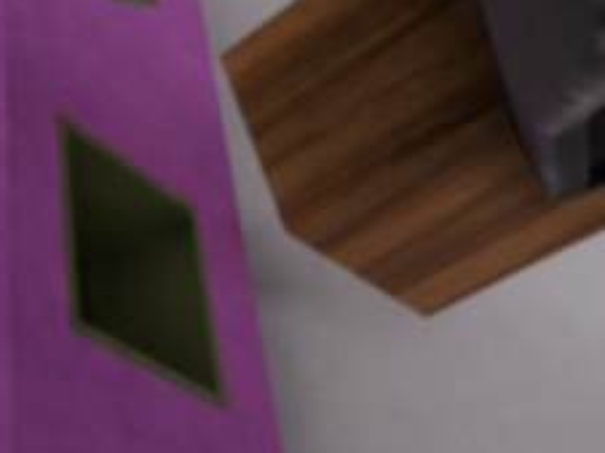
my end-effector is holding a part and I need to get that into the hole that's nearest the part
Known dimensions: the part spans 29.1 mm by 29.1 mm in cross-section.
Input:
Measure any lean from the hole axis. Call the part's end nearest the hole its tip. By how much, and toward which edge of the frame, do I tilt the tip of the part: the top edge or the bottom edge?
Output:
9° toward the top edge
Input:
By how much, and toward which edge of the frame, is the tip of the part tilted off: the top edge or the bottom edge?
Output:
9° toward the bottom edge
